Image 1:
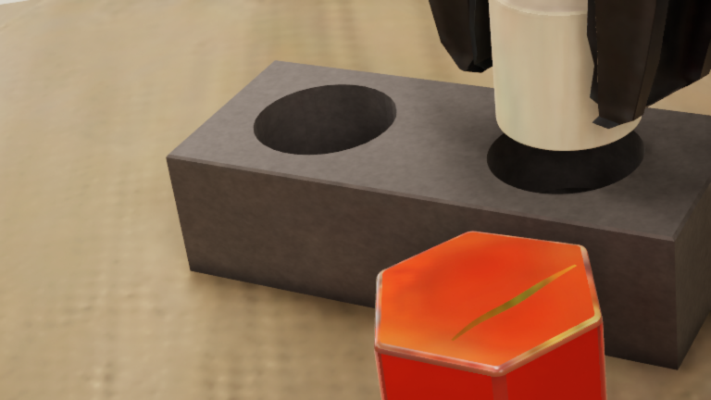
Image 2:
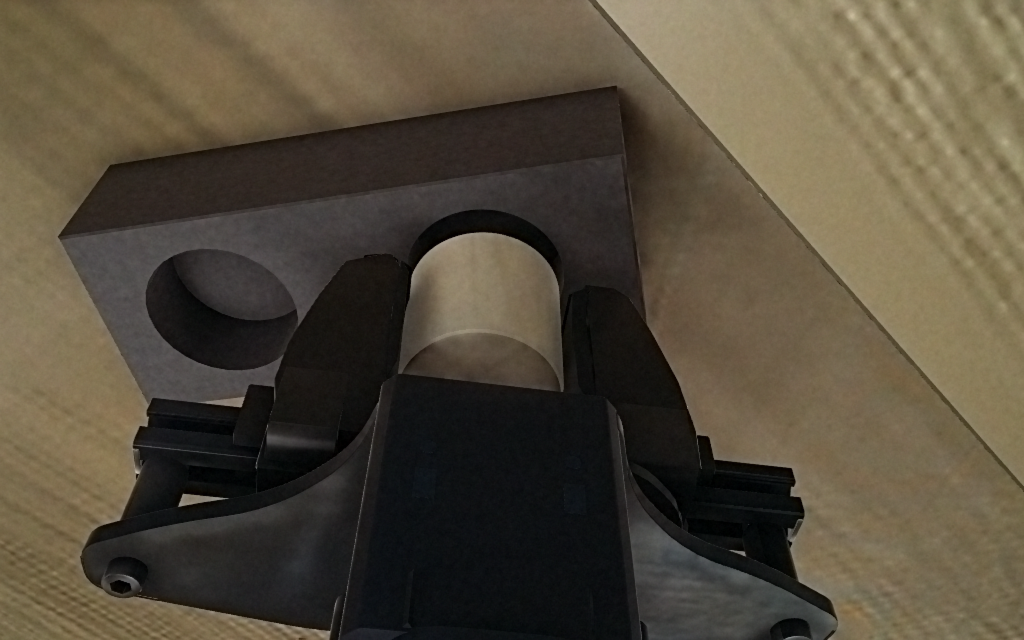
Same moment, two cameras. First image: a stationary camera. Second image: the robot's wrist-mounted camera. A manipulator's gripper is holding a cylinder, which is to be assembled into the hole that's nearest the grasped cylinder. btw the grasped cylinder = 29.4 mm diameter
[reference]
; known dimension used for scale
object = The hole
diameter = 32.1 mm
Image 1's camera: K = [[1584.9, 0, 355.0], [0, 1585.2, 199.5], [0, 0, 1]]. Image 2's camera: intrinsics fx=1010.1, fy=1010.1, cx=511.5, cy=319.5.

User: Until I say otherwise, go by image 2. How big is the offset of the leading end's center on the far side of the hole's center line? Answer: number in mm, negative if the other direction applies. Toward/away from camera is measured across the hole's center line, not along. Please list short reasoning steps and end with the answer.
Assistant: Image 2: leading end at x=484, y=294, hole at x=484, y=277
Image 1: leading end at x=568, y=114, hole at x=565, y=152
Let g be the gap along the axis, d the offset away from image 2's camera, and s the offset to the right in image 2
s ≈ 0.2 mm
In image 2 it looks 3.3 mm out along the axis: 0.58 g + 0.82 d = 3.3
In image 1 it looks 7.7 mm out along the axis: 0.87 g - 0.38 d - 0.32 s = 7.7
Solving: g = 8.2 mm, d = -1.7 mm
So: -1.7
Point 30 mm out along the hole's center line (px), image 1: x=556, y=19
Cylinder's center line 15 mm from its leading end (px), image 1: x=566, y=48
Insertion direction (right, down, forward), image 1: [0.12, 0.85, 0.51]
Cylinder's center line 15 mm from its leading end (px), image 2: x=481, y=342
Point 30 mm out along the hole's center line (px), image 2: x=474, y=373
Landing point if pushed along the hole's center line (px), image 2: x=486, y=270
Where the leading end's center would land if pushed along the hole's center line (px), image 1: x=571, y=149

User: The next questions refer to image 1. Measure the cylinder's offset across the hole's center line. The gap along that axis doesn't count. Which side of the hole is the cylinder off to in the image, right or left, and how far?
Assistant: Right, 1.2 mm

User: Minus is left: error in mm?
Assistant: 1.2 mm

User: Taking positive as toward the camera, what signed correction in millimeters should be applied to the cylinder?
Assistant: +1.2 mm
